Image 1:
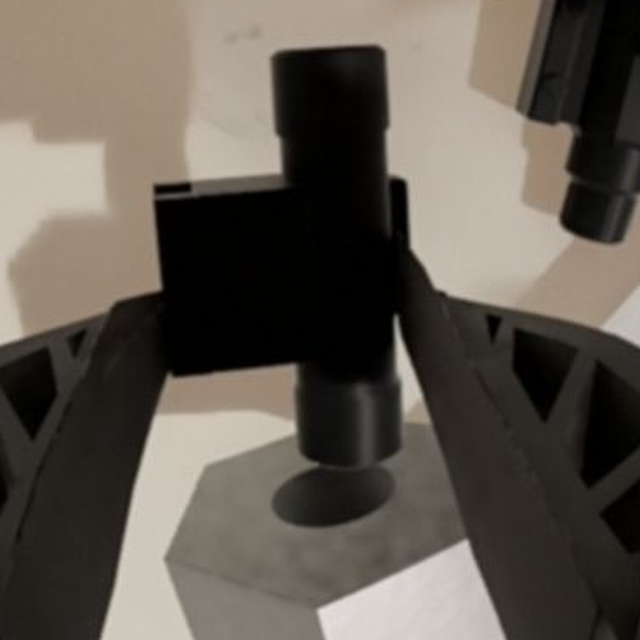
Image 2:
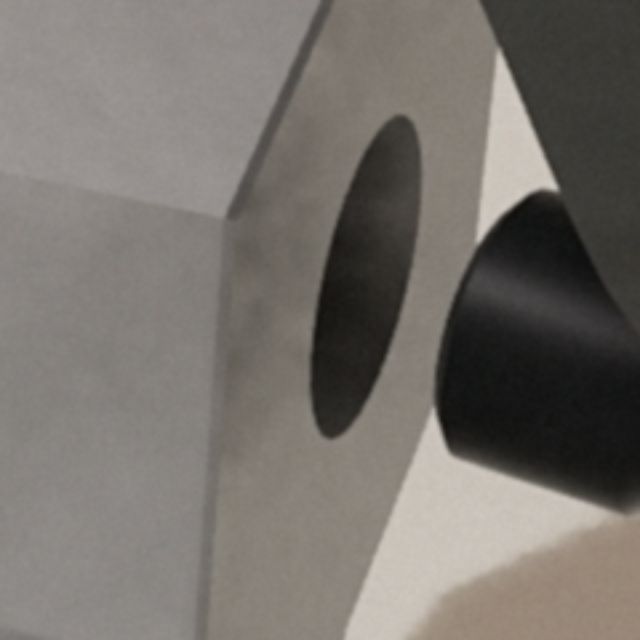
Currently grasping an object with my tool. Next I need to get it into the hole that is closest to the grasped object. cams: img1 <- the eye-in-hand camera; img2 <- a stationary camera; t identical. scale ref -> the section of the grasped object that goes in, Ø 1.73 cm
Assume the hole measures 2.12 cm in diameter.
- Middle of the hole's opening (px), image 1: (333,492)
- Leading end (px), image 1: (351,447)
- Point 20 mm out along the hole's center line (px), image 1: (309,389)
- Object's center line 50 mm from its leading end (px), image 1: (333,141)
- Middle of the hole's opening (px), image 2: (367,277)
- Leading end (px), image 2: (489,320)
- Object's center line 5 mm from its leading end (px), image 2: (566,344)
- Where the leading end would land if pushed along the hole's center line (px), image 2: (344,288)
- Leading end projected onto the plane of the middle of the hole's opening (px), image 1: (361,493)
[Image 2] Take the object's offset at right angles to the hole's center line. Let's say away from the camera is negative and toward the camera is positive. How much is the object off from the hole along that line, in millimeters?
+5.0 mm
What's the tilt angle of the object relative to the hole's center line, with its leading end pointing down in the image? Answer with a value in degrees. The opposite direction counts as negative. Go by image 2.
-4.9
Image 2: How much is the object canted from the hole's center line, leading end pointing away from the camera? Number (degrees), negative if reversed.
6.1
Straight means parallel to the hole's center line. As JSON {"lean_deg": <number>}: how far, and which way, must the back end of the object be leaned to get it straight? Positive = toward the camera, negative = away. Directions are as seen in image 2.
{"lean_deg": -6.1}
